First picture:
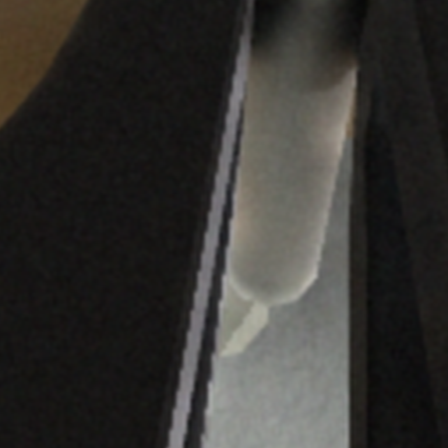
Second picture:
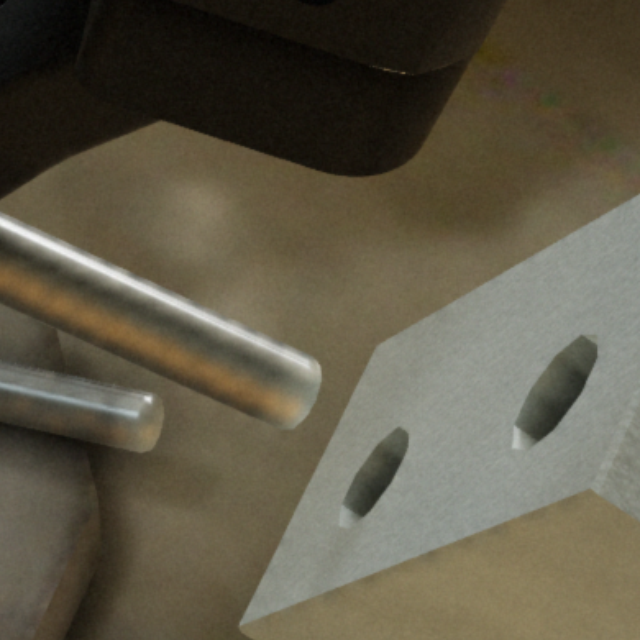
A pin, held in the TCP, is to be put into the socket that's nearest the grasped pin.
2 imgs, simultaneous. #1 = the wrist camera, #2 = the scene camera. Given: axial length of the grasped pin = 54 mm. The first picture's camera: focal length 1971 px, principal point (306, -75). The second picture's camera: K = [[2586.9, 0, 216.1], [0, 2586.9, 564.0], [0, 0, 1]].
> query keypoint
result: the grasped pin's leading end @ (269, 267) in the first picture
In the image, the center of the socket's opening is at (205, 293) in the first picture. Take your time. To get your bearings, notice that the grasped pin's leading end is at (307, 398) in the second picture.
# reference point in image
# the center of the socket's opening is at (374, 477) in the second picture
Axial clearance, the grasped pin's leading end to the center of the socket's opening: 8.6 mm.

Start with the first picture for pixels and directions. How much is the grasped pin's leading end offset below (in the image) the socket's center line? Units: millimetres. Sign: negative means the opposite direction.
0.4
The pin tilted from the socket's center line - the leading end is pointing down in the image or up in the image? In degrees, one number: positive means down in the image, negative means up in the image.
1
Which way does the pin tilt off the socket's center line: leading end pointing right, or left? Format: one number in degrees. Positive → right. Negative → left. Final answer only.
10
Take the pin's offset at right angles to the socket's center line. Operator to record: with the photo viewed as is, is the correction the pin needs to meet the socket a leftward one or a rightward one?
Leftward
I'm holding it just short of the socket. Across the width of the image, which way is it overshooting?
To the right.
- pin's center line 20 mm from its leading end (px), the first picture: (284, 162)
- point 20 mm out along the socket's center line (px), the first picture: (258, 205)
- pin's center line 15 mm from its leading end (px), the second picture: (160, 331)
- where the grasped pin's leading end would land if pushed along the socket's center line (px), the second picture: (384, 448)
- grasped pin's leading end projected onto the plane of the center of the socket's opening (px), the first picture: (246, 301)
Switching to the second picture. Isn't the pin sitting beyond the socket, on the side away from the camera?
Yes
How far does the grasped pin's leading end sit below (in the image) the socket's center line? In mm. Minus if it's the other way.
-2.7
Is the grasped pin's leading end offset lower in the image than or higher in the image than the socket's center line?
higher
